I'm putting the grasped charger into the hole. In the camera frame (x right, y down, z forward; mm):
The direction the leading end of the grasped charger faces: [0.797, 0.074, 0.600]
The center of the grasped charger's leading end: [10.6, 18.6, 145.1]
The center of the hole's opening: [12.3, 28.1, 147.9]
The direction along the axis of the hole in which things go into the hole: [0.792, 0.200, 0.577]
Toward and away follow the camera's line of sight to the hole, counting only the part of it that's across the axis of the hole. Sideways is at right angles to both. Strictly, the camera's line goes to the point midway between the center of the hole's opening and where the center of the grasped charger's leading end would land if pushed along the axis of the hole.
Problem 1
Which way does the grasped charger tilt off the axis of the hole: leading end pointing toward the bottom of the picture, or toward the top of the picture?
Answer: up
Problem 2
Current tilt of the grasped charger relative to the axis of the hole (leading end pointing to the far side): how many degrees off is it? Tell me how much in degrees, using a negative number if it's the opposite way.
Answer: 1
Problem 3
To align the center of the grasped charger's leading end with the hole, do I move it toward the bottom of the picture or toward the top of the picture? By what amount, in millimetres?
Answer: down, 8.7 mm
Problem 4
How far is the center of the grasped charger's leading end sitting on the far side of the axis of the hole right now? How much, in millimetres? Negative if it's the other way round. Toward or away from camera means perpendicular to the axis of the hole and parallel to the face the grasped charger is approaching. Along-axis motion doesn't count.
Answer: -1.5
